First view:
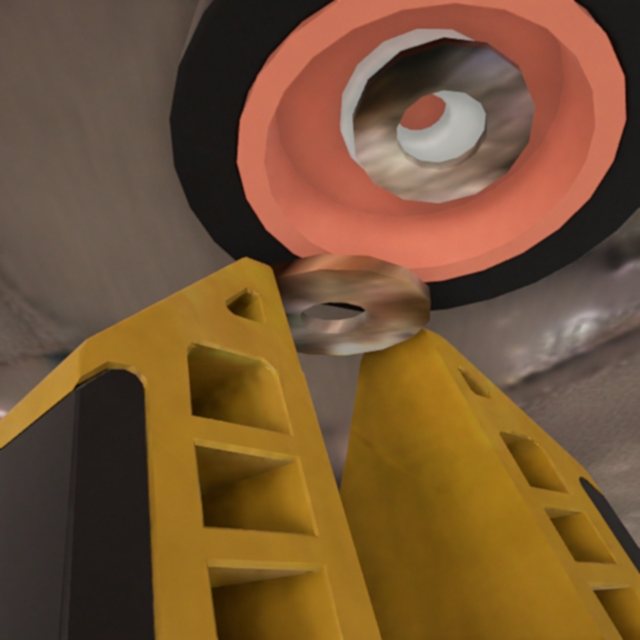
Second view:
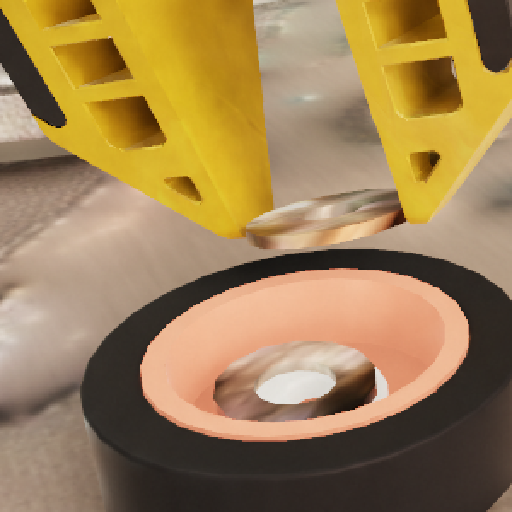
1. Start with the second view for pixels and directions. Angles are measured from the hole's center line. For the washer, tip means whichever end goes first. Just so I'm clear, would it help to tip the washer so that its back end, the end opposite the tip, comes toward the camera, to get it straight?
Yes
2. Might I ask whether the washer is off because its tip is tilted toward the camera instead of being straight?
Yes
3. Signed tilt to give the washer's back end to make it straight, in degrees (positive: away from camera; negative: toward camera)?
-13°
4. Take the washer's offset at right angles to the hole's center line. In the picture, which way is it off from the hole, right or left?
right
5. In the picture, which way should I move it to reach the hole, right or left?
left
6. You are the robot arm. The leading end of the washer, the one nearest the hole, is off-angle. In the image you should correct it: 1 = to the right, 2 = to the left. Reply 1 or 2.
2
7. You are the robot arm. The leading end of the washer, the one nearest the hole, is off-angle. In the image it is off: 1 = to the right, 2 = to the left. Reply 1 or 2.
1
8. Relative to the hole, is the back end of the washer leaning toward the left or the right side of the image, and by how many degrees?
Toward the left side, 5 degrees
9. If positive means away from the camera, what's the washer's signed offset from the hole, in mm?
+22.0 mm
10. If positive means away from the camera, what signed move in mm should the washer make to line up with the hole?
-22.0 mm
